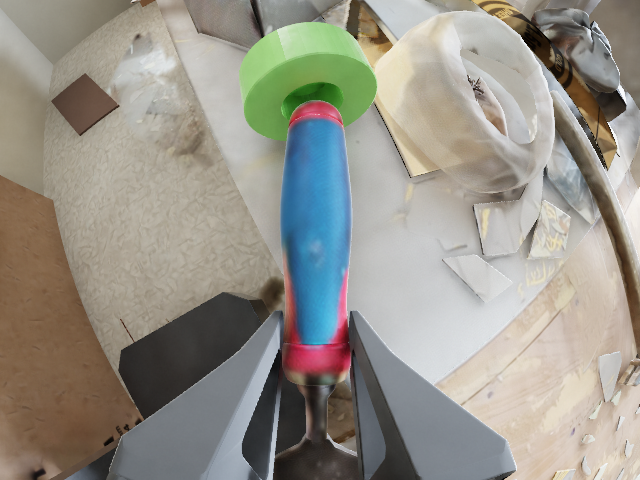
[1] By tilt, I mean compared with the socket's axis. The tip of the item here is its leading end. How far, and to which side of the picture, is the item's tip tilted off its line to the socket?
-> 13° to the right
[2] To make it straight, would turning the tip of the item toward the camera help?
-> Yes
